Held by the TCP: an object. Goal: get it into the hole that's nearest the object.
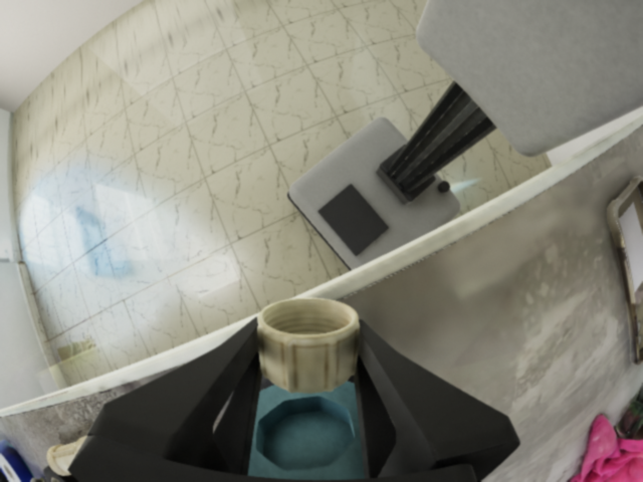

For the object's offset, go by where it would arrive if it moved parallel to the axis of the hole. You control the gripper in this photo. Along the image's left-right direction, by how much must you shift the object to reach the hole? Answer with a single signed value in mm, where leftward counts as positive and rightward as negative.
+8.3 mm

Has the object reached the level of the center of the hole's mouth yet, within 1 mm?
No

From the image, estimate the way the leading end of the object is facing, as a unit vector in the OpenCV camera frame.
[0.00, 0.99, 0.15]

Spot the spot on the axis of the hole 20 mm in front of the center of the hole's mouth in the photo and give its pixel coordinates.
[294, 399]

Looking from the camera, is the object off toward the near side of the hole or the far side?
Far side

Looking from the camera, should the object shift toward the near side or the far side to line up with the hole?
Near side

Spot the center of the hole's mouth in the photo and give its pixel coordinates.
[303, 430]

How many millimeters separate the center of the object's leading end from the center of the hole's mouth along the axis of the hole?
23.8 mm

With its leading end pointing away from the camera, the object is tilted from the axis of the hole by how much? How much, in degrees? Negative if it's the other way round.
-4

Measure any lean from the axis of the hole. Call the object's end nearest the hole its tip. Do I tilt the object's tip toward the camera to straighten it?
No.

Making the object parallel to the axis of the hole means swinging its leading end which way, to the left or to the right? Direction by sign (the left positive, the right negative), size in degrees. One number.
-9

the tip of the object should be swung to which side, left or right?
right

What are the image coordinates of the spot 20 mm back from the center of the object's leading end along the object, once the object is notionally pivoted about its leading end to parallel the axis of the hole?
[300, 328]

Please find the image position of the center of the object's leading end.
[308, 368]

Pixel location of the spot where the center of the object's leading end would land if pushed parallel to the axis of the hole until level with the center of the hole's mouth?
[317, 407]
